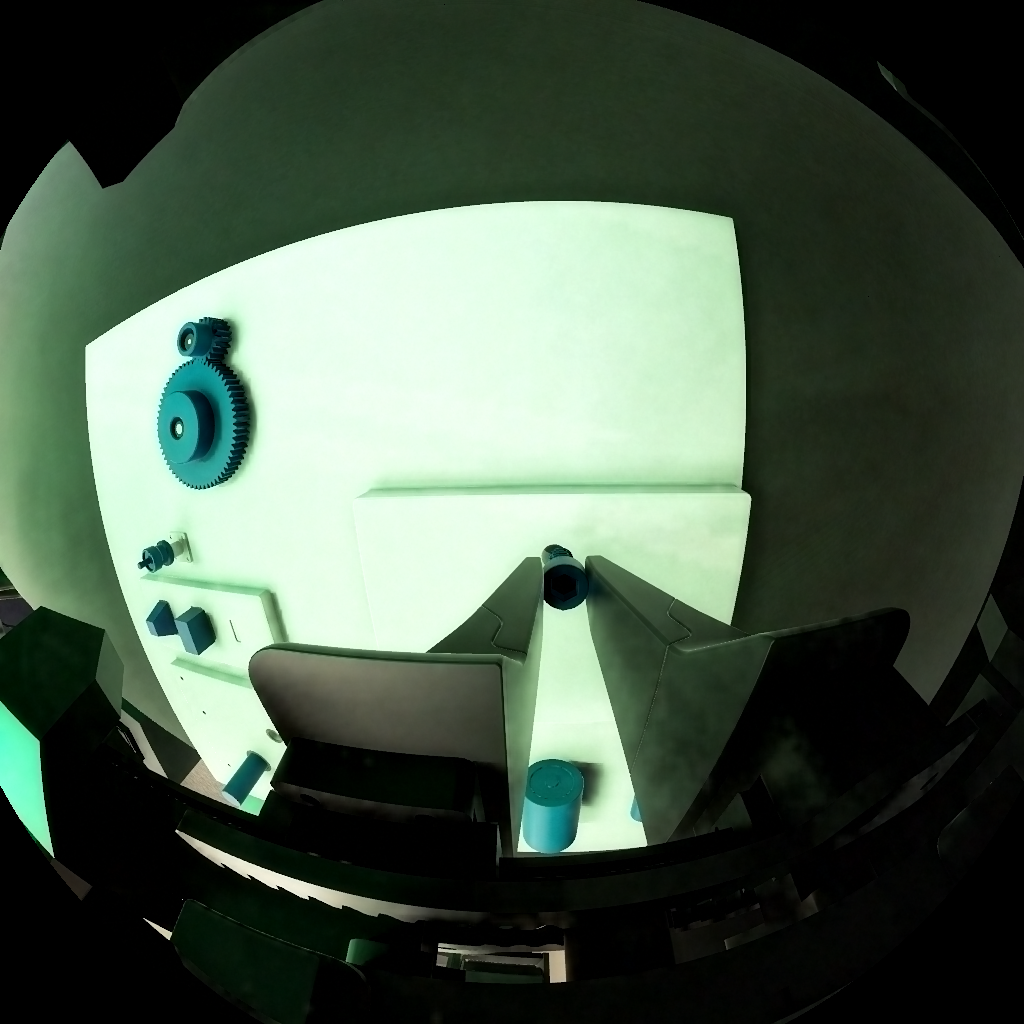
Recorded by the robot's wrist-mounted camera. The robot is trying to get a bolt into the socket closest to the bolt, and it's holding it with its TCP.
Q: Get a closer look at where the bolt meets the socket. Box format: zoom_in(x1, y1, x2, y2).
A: zoom_in(500, 500, 610, 610)
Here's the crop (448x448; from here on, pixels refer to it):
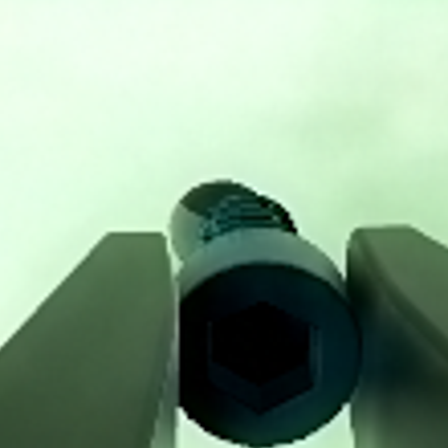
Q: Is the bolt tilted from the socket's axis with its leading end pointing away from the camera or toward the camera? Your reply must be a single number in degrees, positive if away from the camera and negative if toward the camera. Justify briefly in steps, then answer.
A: If it were straight, the bolt would be seen about 22° from end-on
It's seen about 16° from end-on
Its rear end leans 22 - 16 = 6° toward the camera, so its leading end points away from the camera
So: 6
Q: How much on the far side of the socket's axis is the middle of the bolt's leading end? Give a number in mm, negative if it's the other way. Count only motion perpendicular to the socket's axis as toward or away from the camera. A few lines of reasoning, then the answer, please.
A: Leading end at (247, 241), socket at (221, 229)
Gap along the axis ≈ 12.2 mm
Pushed straight in, it lands at (241, 188)
Its miss has a component of 39.6 px toward the camera
Scale that way ≈ 10.68 px/mm
Offset = 39.6 / 10.68 = 3.7 mm
So: -3.7
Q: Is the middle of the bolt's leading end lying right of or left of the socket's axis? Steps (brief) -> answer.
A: Leading end at (247, 241), socket at (221, 229)
Gap along the axis ≈ 12.2 mm
Pushed straight in, it lands at (241, 188)
Its miss has a component of 23.8 px right
Scale that way ≈ 11.45 px/mm
Offset = 23.8 / 11.45 = 2.1 mm
So: Right
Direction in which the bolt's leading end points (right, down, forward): [0.09, -0.16, 0.98]
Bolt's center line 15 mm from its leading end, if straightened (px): (255, 320)
